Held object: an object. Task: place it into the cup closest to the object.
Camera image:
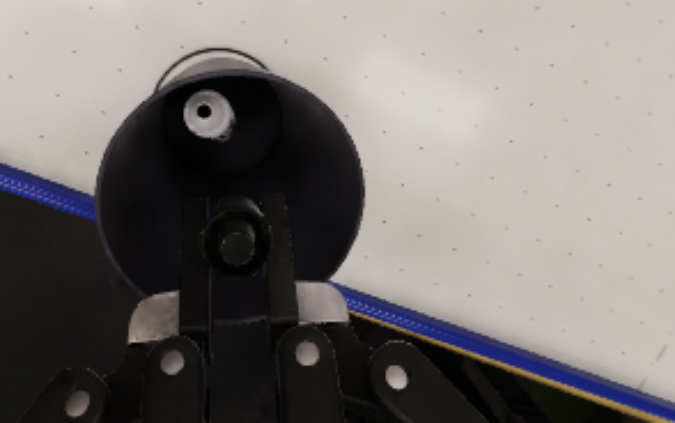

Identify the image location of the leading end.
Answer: x=235, y=221

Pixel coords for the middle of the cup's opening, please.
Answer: x=233, y=204

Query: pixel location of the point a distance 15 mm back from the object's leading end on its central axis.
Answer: x=236, y=234

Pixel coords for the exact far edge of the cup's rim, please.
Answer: x=248, y=318

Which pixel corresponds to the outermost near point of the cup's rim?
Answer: x=216, y=76

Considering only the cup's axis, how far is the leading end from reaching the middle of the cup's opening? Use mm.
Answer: 10.7 mm

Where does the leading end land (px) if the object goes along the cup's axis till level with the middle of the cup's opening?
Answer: x=233, y=206

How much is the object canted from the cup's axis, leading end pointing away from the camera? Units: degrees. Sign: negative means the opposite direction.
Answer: 13

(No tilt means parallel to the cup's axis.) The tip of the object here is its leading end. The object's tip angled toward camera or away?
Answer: away

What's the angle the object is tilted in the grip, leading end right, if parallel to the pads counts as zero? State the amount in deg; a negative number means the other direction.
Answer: -1

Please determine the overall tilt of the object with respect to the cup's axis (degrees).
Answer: 13
